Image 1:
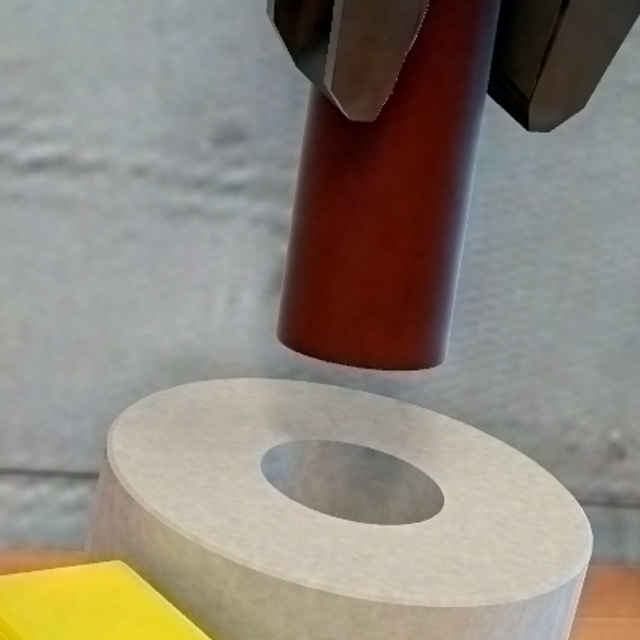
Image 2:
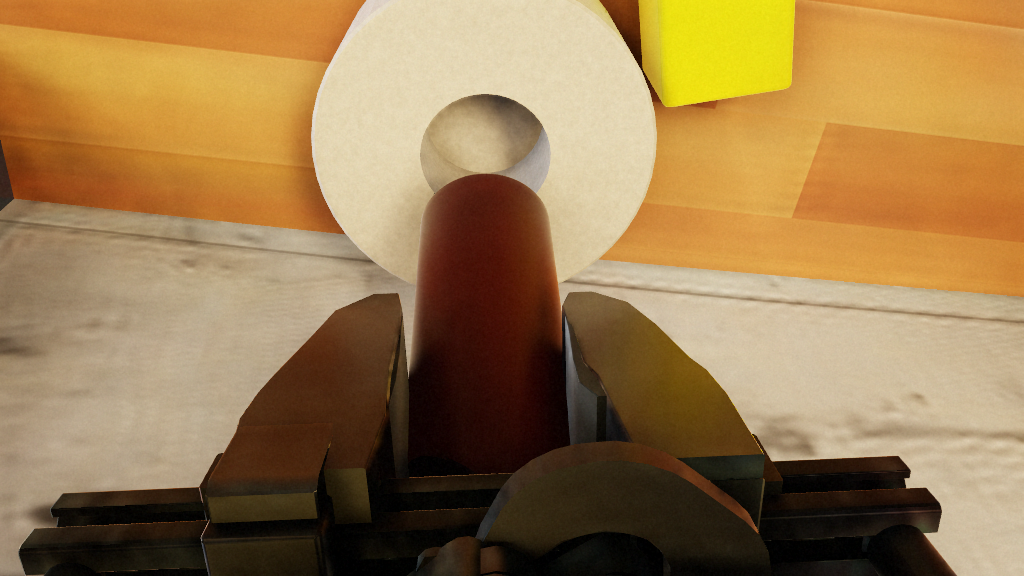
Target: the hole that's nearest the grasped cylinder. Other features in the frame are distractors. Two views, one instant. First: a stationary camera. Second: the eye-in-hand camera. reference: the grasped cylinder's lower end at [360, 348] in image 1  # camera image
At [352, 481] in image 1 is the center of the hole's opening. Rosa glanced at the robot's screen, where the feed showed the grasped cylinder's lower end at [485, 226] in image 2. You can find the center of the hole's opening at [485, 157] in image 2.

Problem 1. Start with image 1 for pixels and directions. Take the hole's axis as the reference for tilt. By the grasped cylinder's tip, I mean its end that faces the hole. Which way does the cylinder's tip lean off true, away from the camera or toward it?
Toward
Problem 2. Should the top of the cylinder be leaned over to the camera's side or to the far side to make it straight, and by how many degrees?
To the camera's side, 7 degrees.
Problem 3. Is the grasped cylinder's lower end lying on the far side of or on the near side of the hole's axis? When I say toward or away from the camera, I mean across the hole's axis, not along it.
far side
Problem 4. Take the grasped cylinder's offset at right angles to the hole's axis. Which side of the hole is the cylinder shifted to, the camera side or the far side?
The far side, 6.1 mm.
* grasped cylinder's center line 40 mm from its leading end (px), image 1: [397, 96]
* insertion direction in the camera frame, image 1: [-0.22, 0.92, 0.33]
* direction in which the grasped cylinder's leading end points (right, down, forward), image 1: [-0.14, 0.97, 0.21]
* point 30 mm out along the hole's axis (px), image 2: [486, 219]
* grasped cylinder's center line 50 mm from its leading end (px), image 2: [490, 413]
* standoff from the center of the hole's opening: 19.6 mm
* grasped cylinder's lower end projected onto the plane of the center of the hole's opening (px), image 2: [484, 186]
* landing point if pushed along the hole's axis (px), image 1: [333, 460]
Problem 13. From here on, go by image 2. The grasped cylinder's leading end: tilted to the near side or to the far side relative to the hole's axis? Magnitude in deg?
near side, 8°
